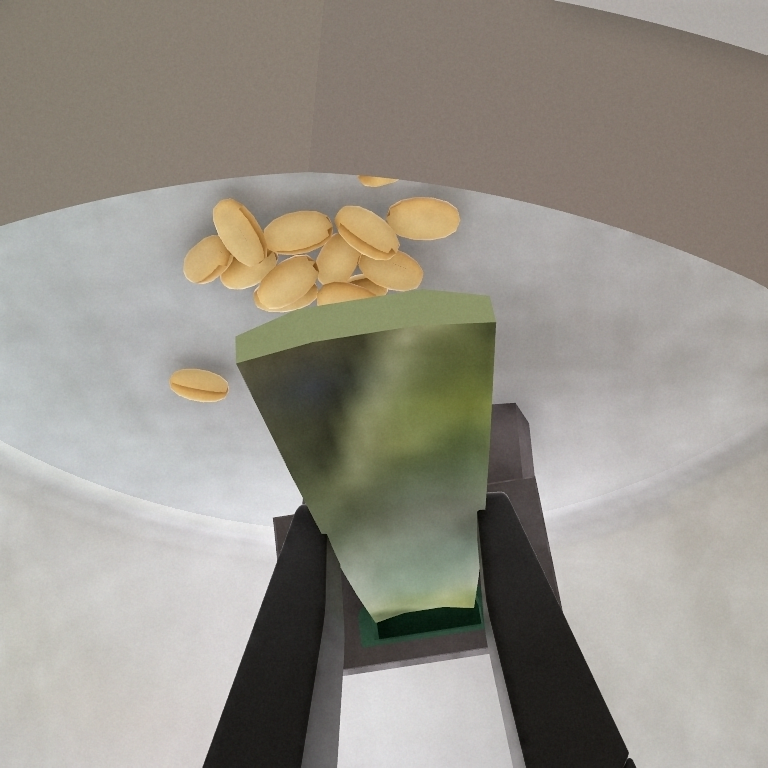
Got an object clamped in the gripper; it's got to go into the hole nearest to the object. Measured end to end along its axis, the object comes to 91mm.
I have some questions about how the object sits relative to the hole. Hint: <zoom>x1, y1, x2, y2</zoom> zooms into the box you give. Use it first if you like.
<zoom>290, 430, 530, 670</zoom>
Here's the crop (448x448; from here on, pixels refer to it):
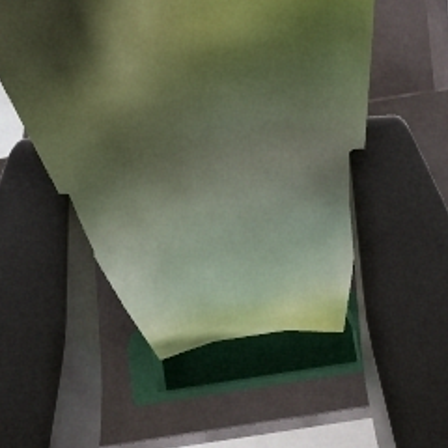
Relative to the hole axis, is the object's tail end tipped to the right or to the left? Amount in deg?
1° left
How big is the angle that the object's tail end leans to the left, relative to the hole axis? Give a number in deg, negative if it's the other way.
1
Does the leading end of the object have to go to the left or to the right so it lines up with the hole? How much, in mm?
0.1 mm left
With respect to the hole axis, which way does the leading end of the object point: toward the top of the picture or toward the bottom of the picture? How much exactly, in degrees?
11° down
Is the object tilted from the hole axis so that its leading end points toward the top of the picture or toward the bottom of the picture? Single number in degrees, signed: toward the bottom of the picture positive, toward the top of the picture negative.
11
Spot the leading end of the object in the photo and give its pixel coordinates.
[248, 321]
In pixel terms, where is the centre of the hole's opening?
[252, 333]
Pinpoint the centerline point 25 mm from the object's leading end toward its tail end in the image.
[230, 233]
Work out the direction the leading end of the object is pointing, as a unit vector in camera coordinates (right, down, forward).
[0.10, 0.50, 0.86]
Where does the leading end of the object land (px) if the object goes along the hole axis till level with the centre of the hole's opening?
[253, 332]
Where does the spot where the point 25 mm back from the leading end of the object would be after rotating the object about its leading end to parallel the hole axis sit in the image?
[234, 292]
